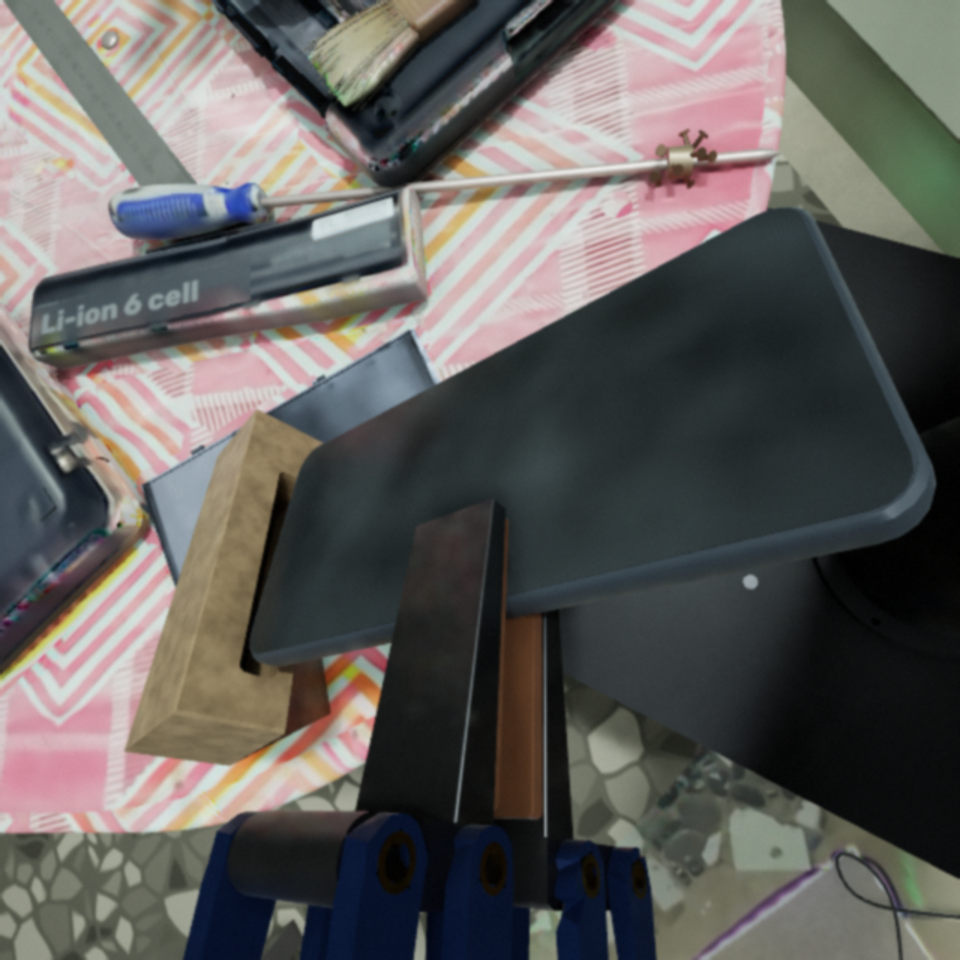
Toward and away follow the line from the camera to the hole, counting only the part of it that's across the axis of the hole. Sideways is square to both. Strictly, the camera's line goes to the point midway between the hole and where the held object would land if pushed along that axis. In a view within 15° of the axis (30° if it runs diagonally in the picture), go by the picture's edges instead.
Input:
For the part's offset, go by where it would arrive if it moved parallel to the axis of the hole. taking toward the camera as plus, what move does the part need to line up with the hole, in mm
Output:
-2 mm
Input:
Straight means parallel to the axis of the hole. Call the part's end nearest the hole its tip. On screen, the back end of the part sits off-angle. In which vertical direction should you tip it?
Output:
Up
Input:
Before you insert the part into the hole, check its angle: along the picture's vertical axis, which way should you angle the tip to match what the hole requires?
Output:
Down
